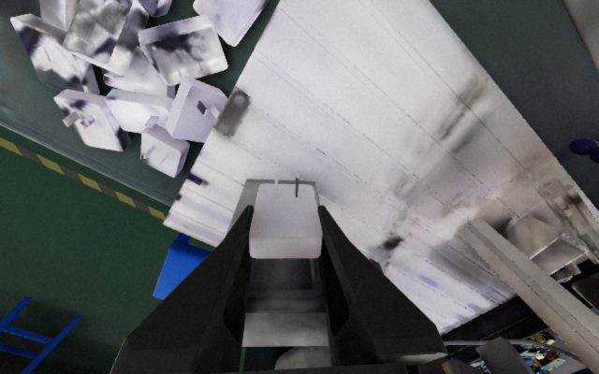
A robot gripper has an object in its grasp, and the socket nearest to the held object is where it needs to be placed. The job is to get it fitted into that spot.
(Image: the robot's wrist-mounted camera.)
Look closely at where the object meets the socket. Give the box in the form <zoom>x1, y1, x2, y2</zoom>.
<zoom>200, 140, 380, 320</zoom>
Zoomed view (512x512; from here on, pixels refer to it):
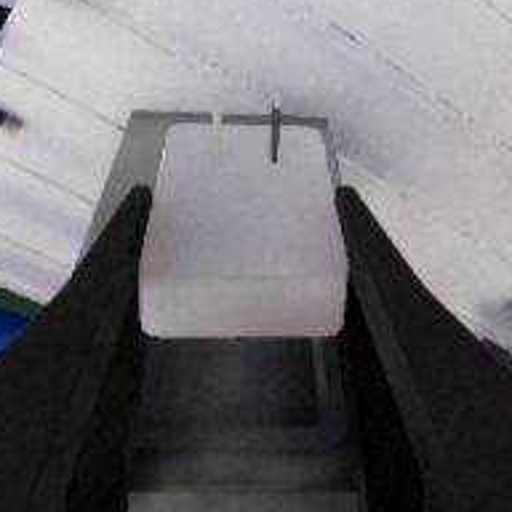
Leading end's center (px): [243, 241]
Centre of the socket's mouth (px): [229, 312]
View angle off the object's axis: 49.5°
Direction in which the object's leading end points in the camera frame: [-0.06, 0.86, 0.51]
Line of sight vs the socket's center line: 43.5°
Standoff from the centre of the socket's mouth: 0.0196 m
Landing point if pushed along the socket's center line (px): [240, 305]
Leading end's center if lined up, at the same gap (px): [231, 247]
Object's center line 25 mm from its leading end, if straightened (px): [248, 143]

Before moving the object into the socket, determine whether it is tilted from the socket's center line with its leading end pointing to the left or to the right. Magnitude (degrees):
Right, 0.6°

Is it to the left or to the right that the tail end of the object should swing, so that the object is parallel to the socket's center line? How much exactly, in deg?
Right, 0.6°

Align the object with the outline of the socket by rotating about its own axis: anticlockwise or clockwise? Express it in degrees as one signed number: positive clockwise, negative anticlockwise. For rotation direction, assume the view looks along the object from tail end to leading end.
+0.8

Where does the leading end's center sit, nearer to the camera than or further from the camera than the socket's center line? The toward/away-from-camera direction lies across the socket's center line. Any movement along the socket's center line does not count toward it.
Further

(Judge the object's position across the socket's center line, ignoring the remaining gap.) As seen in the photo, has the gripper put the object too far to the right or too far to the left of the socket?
It has put it too far to the right.

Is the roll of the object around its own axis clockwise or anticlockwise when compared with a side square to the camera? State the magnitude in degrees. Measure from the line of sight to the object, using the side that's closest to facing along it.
Anticlockwise, 1.1°
